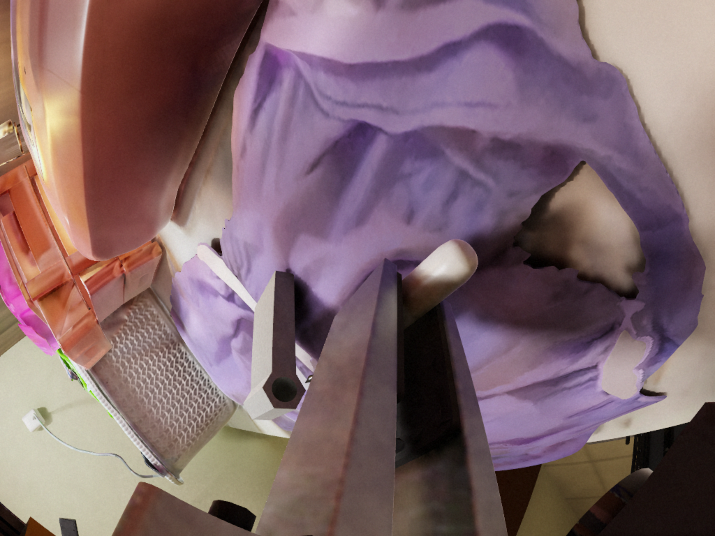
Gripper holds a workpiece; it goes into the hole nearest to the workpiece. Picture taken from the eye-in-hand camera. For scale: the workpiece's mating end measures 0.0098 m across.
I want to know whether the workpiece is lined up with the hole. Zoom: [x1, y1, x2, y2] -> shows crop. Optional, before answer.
[260, 330, 360, 430]
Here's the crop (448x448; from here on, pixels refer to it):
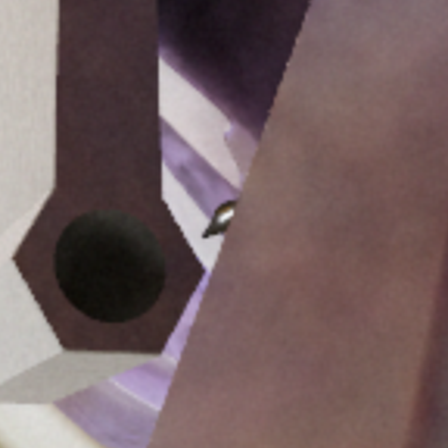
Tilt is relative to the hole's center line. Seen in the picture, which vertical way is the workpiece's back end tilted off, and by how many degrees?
Up, 7°
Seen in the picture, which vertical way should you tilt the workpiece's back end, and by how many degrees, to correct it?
Down, 7°
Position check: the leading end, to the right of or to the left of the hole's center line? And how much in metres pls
0.0077 m right
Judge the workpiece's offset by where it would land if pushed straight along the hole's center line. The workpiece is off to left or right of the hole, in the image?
Right
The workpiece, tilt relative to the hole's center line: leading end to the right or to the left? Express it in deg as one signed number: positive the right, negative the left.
-5
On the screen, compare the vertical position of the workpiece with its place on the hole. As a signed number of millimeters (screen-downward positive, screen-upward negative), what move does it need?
+3.3 mm
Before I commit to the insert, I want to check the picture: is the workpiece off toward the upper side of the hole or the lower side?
It's off toward the upper side in the picture.
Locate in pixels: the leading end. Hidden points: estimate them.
(202, 237)
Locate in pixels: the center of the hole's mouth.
(110, 265)
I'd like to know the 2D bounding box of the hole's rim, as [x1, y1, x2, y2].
[54, 208, 166, 323]
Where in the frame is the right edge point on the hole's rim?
(166, 274)
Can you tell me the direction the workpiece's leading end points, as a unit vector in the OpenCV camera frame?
[-0.53, 0.57, 0.62]
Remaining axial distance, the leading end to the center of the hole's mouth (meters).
0.0028 m
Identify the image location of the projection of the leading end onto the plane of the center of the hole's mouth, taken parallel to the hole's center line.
(192, 243)
